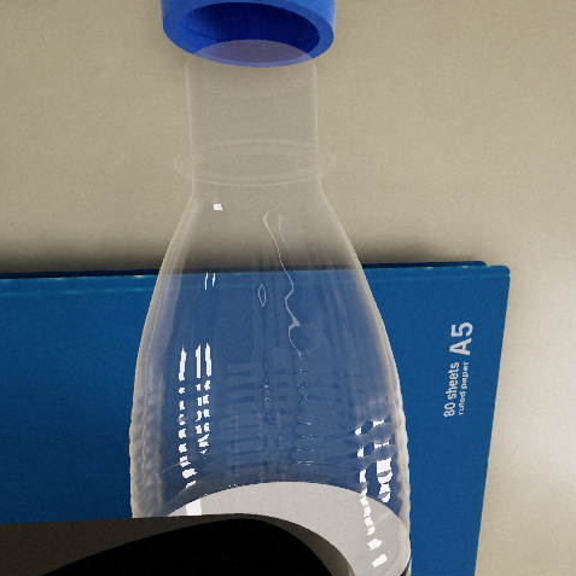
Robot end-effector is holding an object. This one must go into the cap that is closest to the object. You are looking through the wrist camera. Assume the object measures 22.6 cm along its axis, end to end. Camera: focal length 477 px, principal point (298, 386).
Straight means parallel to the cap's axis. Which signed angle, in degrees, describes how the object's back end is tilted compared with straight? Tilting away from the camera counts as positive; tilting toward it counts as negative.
-5°

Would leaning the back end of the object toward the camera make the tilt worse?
Yes

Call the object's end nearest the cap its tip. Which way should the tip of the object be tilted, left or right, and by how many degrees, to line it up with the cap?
Right, 3 degrees

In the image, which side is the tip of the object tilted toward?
Left

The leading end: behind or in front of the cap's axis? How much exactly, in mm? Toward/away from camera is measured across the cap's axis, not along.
2 mm behind
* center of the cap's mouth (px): (249, 36)
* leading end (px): (251, 72)
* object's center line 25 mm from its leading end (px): (258, 208)
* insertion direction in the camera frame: [0.02, -0.96, -0.28]
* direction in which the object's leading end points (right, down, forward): [-0.04, -0.98, -0.21]
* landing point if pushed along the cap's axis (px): (251, 41)
